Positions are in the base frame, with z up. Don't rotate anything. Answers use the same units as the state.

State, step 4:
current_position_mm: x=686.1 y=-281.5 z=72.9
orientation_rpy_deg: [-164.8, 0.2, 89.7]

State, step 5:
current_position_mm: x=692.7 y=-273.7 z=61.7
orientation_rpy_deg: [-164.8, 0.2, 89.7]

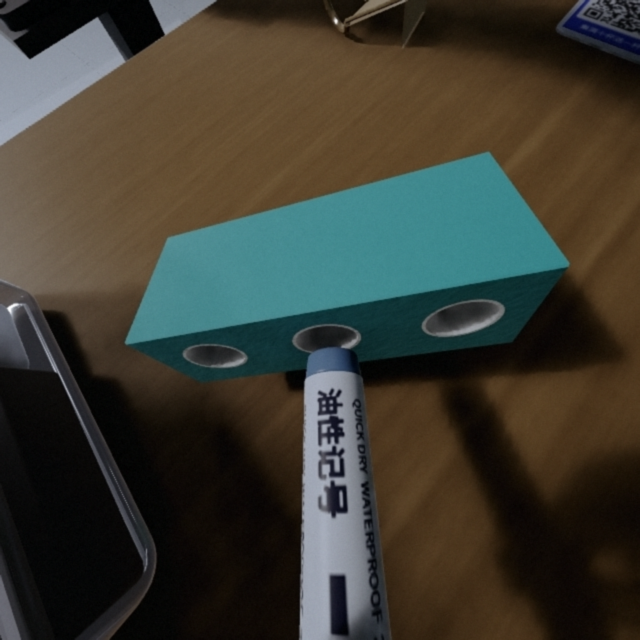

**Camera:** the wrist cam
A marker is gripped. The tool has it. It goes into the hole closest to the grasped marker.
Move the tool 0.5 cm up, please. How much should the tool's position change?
x=0.0 y=0.0 z=5.0
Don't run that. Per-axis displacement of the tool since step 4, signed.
x=6.6 y=7.8 z=-11.2
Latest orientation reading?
[-164.8, 0.2, 89.7]
